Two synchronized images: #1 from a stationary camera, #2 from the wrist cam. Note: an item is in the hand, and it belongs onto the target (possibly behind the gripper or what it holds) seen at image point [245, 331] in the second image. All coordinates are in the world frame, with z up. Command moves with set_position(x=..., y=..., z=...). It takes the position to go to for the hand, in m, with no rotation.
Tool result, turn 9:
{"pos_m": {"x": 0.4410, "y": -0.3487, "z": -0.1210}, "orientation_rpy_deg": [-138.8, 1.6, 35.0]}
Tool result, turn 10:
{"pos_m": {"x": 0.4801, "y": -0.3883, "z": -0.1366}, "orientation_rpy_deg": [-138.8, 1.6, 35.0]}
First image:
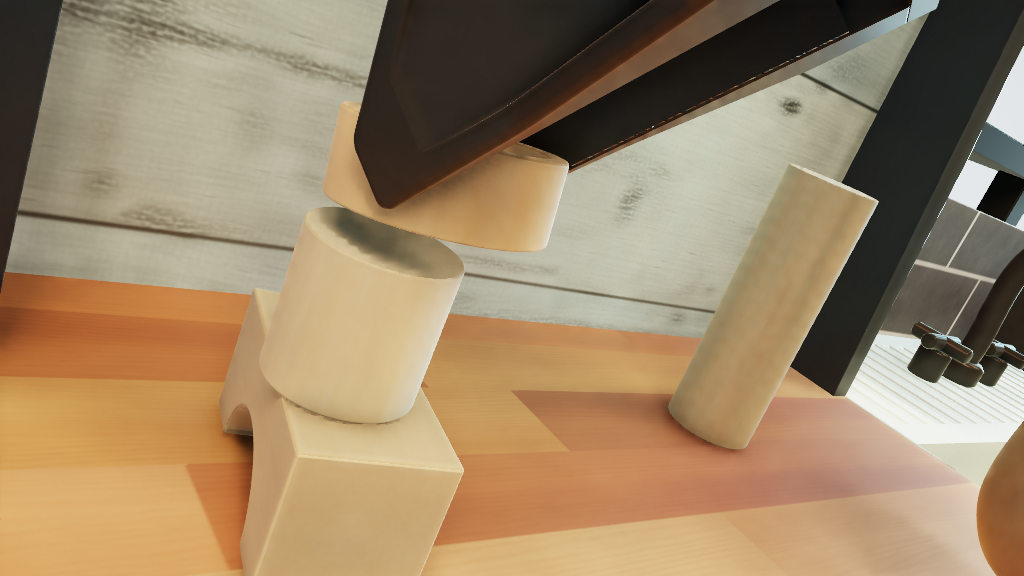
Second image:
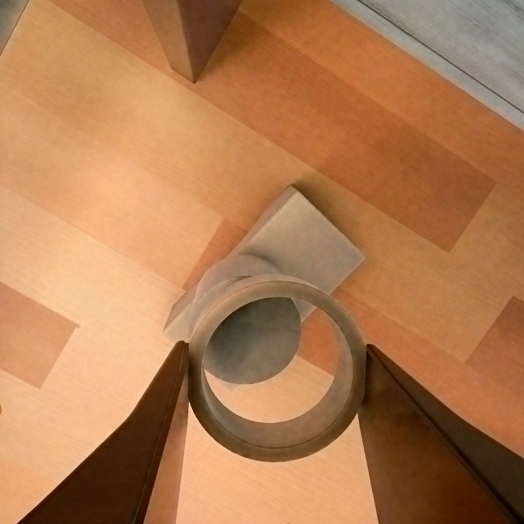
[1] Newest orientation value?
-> [-138.8, 1.6, 35.0]
